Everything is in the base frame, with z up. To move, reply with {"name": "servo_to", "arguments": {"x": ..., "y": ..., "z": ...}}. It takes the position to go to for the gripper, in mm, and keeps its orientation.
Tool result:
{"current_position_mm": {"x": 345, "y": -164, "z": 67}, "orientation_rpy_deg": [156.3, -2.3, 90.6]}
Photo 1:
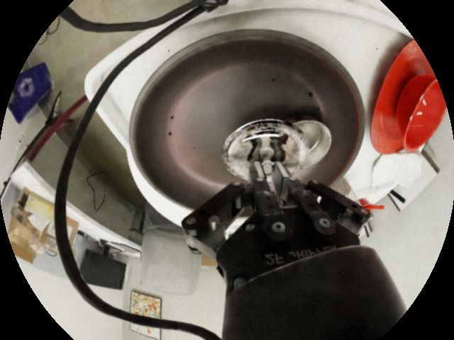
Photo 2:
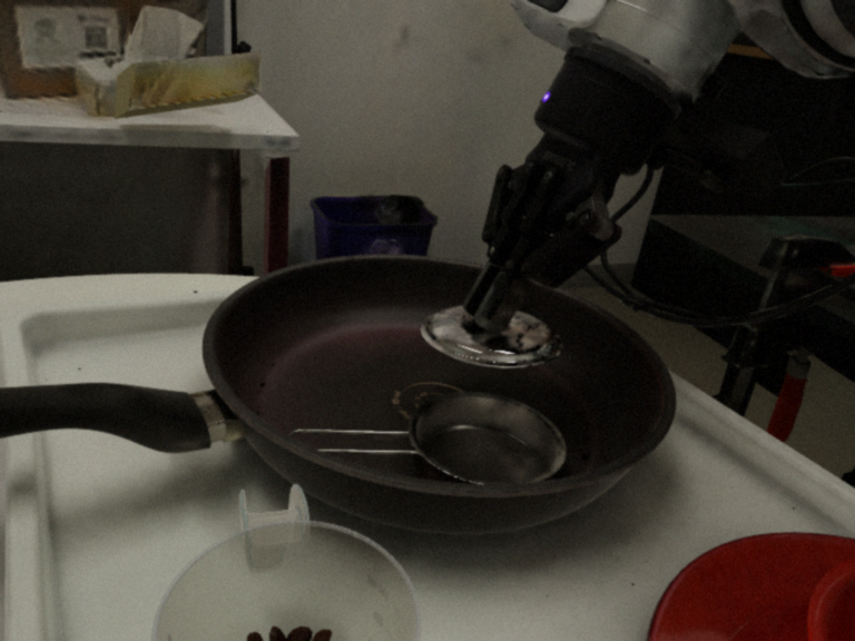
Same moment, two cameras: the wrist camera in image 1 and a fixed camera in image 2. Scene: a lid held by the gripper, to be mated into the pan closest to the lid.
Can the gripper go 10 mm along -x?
{"name": "servo_to", "arguments": {"x": 335, "y": -164, "z": 67}}
